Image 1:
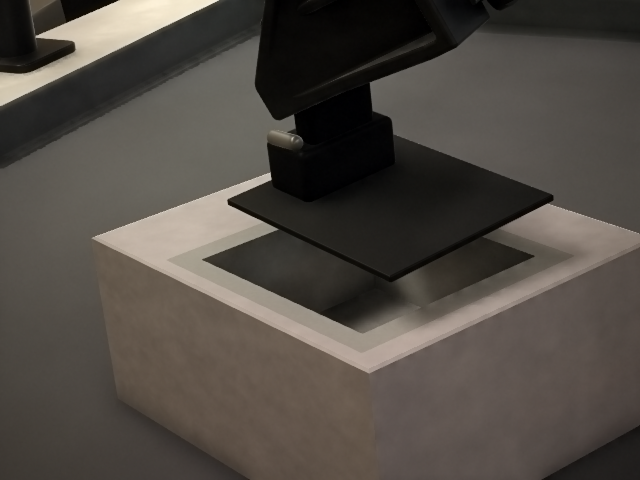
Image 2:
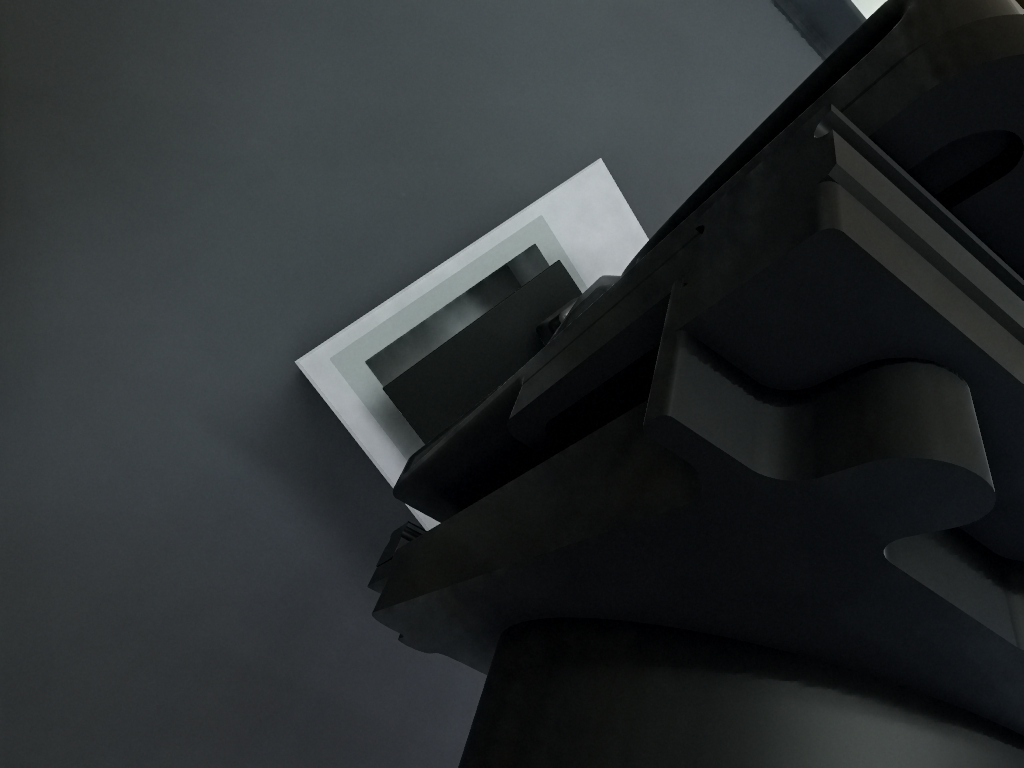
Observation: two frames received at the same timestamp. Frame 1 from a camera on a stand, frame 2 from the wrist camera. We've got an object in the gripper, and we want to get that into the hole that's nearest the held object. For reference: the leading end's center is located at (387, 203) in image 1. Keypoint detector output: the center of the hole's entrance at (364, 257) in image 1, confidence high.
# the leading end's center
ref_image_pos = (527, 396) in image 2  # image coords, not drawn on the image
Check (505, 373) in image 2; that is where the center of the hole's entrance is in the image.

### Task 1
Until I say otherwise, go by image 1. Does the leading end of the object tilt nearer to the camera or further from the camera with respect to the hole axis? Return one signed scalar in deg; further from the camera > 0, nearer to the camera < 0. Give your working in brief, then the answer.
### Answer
If it were straight, the object would be seen about 68° from end-on
It's seen about 64° from end-on
Its rear end leans 68 - 64 = 4° nearer to the camera, so its leading end points further from the camera
Answer: 4
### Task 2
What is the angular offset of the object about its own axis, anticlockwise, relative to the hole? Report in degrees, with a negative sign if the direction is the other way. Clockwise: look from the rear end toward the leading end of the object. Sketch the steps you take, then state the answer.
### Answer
Across its leading end, its midline runs from (304, 242) to (465, 166)
Matched to the hole, that would run from (303, 241) to (465, 166)
So it's rolled about 0°
Answer: 0
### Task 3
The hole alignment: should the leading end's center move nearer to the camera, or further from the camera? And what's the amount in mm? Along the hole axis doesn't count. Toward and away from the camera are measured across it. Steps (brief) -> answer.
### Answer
Image 1: leading end at (387, 203), hole at (364, 257)
Image 2: leading end at (527, 396), hole at (505, 373)
Let g be the gap along the axis, d the offset away from image 1's camera, and s the offset to the right in image 1
s ≈ 7.8 mm
In image 1 it looks 14.7 mm out along the axis: 0.92 g + 0.4 d = 14.7
In image 2 it looks 6.7 mm out along the axis: 0.33 g + 0.94 d - 0.09 s = 6.7
Solving: g = 14.8 mm, d = 2.7 mm
Answer: nearer, 2.7 mm
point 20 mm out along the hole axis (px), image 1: (358, 192)
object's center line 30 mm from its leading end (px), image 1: (377, 104)
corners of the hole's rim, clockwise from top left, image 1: (201, 259), (366, 195), (535, 256), (362, 333)
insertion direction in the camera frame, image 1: [0.10, 0.92, 0.39]
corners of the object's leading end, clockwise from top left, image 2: (381, 388), (557, 260), (654, 404), (496, 538)
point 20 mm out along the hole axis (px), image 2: (526, 372)
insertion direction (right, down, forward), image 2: [-0.34, 0.00, 0.94]
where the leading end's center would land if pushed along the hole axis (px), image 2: (512, 395)
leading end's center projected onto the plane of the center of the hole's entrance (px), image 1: (391, 251)
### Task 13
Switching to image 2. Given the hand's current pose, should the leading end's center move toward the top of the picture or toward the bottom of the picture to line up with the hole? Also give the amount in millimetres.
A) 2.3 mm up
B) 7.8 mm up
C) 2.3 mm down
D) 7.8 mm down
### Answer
B
